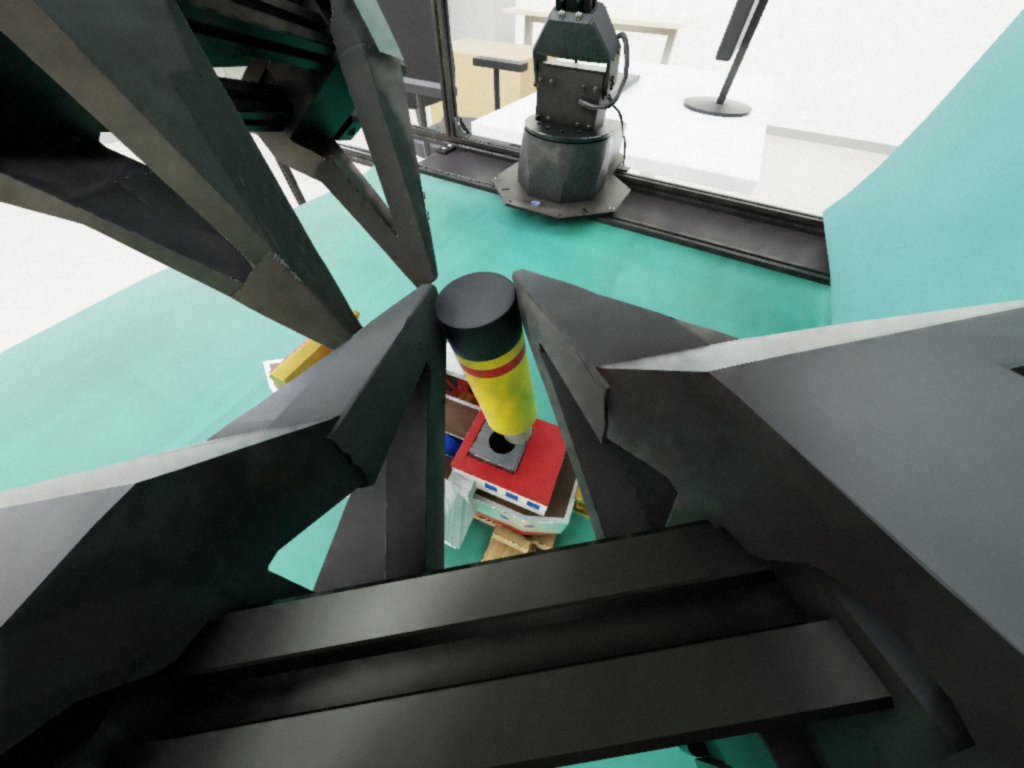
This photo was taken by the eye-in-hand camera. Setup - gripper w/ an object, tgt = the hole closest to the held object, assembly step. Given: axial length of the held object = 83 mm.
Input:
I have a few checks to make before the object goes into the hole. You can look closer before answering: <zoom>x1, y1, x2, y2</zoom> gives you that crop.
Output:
<zoom>460, 360, 610, 510</zoom>
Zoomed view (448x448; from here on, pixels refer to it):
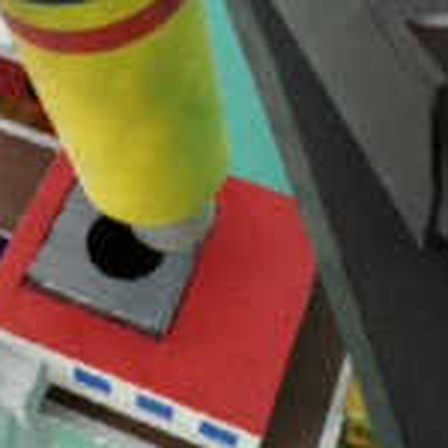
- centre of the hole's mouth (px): [126, 242]
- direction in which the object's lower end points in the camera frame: [0.16, 0.56, 0.82]
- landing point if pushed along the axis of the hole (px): [169, 269]
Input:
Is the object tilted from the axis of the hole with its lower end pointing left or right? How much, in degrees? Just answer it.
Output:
right, 10 degrees
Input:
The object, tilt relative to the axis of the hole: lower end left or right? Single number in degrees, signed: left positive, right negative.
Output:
-10
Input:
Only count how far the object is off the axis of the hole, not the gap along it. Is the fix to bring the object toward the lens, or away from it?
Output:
Away from the lens, 4.8 mm.
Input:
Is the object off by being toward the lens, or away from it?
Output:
Toward the lens, 4.8 mm.
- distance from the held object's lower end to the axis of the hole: 0.93 cm
